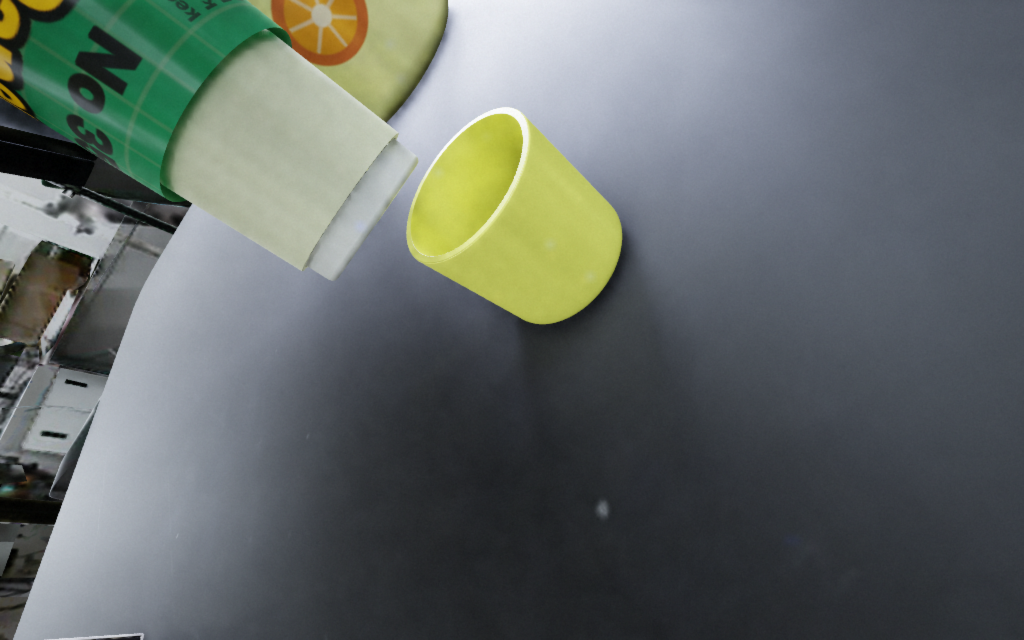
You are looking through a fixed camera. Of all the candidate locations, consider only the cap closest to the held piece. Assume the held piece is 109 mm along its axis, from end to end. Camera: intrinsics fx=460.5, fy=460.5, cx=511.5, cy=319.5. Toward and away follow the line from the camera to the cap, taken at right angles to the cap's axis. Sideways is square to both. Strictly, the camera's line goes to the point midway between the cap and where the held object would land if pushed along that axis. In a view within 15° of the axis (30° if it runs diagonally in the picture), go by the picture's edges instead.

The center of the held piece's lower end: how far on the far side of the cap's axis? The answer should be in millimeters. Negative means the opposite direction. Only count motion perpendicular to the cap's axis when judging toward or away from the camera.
1.7
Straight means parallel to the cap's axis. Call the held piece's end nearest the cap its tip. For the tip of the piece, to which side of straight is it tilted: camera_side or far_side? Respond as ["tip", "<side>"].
["tip", "camera_side"]
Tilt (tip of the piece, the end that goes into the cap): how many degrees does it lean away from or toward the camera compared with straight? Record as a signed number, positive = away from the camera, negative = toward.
-21°
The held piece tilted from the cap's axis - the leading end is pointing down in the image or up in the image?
down
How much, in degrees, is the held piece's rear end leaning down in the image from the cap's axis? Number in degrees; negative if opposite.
-3
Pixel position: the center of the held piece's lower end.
(377, 221)
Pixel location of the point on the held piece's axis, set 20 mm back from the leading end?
(262, 140)
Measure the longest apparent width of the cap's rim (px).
164
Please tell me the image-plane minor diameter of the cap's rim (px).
77
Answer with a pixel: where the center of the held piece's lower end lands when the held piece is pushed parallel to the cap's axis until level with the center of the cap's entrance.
(417, 244)
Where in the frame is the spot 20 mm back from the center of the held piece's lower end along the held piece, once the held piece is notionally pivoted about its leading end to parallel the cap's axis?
(253, 147)
